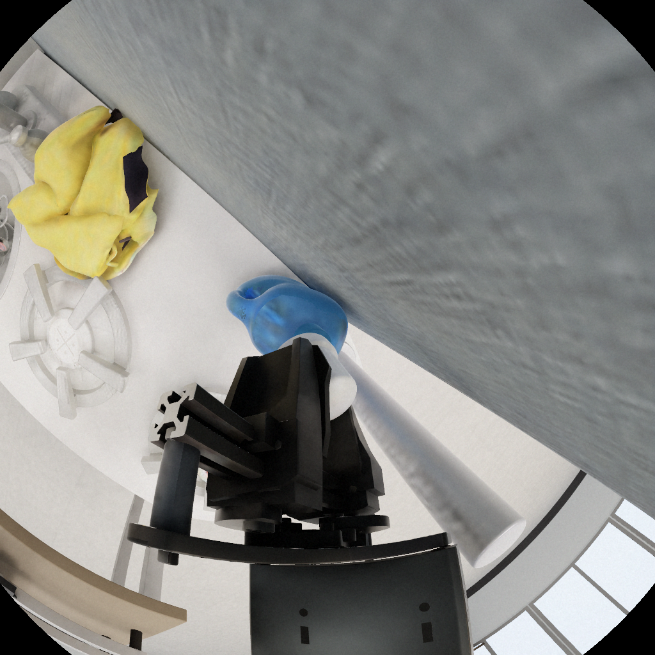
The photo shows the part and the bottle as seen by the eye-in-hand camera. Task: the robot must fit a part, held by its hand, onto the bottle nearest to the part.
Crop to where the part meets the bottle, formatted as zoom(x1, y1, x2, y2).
zoom(190, 280, 340, 430)
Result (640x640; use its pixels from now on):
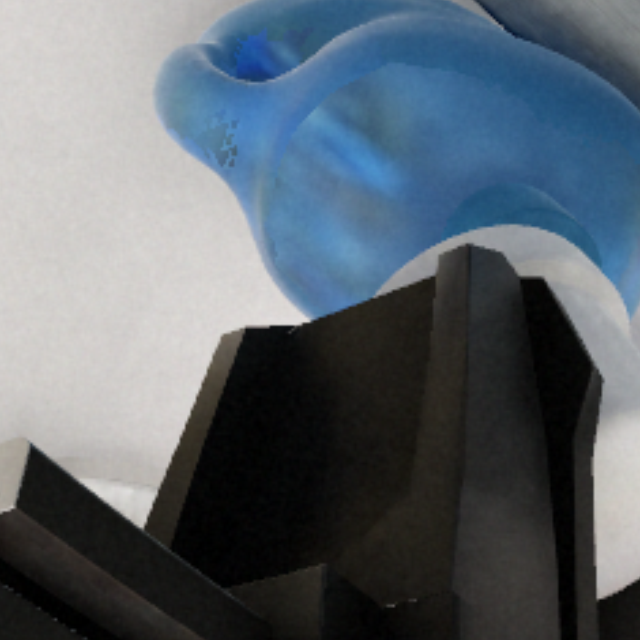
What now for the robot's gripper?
Swing the part's rear end 13.0 degrees to the left and 15.8 degrees toward the top of the picture, pivoting on its leading end. Move the part 9 mm to the right. Then guide it straight on.
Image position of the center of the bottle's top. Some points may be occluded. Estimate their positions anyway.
(532, 282)
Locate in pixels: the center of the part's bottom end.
(476, 348)
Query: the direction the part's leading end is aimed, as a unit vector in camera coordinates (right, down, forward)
[-0.48, -0.46, 0.75]
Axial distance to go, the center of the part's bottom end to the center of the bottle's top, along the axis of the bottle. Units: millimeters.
17 mm
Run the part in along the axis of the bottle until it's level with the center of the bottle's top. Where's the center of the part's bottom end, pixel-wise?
(443, 291)
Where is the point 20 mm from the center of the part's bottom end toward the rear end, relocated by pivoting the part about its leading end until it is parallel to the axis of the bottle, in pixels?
(529, 440)
